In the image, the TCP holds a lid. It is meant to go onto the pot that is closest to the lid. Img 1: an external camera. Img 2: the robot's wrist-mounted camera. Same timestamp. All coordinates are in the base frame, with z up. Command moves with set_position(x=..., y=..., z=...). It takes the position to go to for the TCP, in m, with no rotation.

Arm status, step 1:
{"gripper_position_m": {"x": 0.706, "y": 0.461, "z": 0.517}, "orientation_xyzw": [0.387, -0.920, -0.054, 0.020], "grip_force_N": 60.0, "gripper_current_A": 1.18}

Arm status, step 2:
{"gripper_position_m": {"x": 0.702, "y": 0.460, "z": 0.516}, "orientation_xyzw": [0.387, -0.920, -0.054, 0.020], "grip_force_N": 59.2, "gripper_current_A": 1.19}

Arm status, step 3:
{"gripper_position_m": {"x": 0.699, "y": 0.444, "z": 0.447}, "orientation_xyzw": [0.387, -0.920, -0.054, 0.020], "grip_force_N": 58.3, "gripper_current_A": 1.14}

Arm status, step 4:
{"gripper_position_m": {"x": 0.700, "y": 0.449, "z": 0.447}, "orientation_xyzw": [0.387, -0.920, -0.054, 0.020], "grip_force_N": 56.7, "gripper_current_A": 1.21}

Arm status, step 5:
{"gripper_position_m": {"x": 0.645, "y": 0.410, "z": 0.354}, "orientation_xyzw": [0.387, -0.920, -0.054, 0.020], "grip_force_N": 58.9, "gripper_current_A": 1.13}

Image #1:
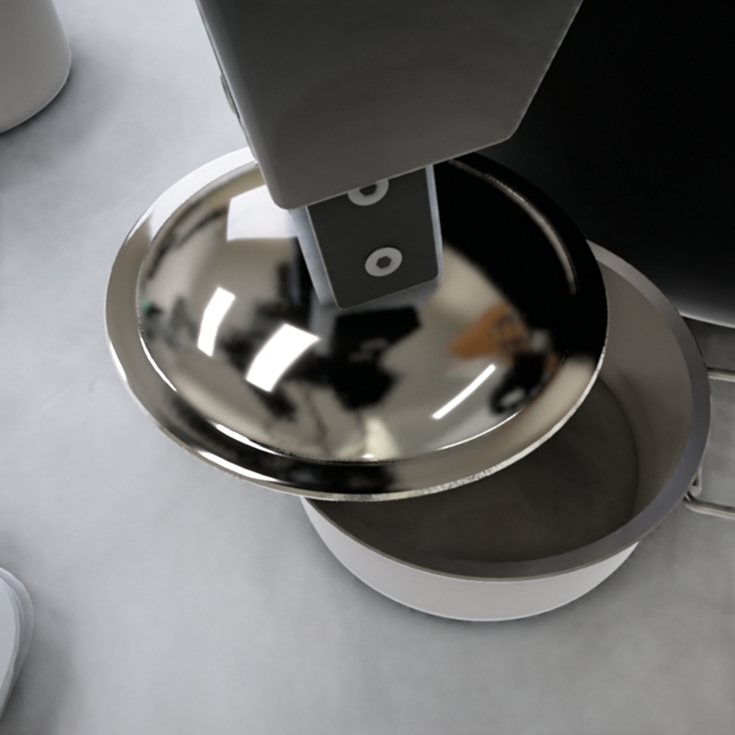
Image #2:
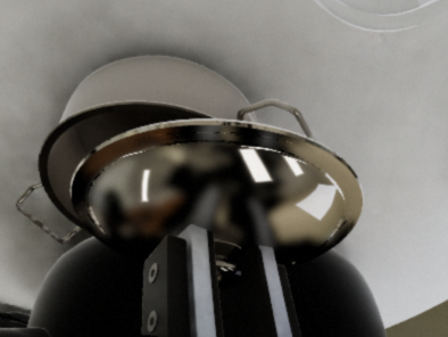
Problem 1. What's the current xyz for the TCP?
{"x": 0.645, "y": 0.410, "z": 0.354}

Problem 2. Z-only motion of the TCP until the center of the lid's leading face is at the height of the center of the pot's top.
set_position(x=0.645, y=0.410, z=0.338)
